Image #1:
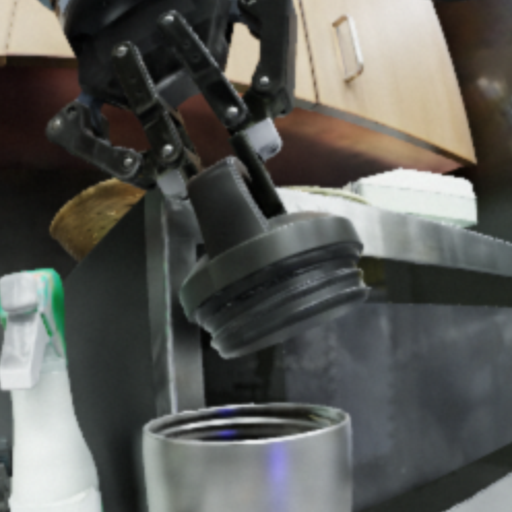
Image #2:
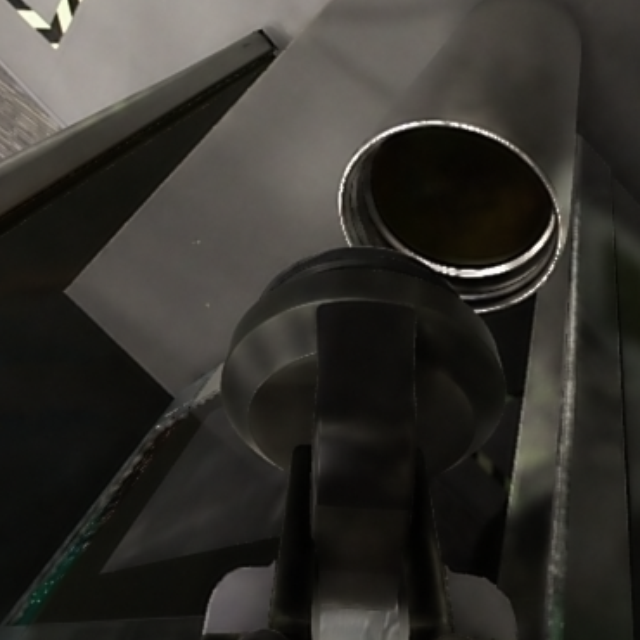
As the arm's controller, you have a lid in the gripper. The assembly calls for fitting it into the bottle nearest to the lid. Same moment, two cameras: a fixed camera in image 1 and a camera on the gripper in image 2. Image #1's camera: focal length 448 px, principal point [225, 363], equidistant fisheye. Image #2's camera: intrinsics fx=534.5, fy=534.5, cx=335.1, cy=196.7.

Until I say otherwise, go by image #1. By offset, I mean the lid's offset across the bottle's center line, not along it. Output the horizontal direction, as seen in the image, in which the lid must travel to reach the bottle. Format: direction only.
left
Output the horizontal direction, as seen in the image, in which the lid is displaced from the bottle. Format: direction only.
right
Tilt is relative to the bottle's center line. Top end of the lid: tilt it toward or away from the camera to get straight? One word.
toward
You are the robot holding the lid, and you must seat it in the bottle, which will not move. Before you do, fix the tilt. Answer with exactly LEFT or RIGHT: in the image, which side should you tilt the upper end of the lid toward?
RIGHT
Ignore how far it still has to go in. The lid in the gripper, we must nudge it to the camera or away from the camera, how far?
To the camera, 16.5 mm.
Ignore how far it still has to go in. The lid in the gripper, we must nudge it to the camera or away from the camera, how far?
To the camera, 16.5 mm.
